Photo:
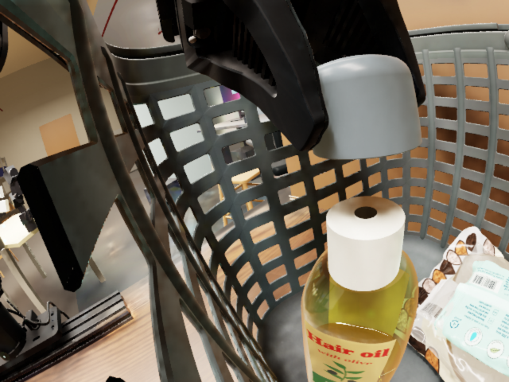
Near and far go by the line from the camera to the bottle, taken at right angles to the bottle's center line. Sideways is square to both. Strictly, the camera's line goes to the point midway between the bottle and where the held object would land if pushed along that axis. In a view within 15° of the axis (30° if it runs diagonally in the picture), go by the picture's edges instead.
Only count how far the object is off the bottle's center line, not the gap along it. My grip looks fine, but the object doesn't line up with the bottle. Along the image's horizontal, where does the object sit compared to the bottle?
To the right of it.

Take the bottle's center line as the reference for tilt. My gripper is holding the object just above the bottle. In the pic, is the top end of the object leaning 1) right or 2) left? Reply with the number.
2

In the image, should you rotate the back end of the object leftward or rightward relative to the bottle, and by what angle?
Rightward, 3.0°

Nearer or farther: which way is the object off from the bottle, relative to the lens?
Farther

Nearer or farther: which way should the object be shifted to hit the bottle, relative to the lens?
Nearer

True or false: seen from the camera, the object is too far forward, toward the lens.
False

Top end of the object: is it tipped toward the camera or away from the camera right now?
away

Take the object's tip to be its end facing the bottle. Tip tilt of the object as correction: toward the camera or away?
As correction, the tip should be tilted 3.3° away from the camera.
